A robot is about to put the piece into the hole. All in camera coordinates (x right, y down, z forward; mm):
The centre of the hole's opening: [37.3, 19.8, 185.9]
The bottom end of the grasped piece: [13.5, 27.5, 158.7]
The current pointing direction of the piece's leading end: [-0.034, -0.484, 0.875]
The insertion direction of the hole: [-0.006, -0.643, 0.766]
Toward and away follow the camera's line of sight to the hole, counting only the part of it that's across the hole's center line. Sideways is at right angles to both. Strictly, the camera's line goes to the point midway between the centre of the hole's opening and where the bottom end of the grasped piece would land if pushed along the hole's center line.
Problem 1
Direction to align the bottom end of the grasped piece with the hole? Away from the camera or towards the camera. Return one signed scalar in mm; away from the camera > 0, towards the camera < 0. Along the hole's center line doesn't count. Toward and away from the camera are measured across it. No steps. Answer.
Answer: 16.2
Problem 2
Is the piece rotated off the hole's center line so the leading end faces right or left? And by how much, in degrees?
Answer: left, 4 degrees
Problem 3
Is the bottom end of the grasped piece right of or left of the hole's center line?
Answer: left
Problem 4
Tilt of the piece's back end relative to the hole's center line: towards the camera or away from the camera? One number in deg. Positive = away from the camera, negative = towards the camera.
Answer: -11
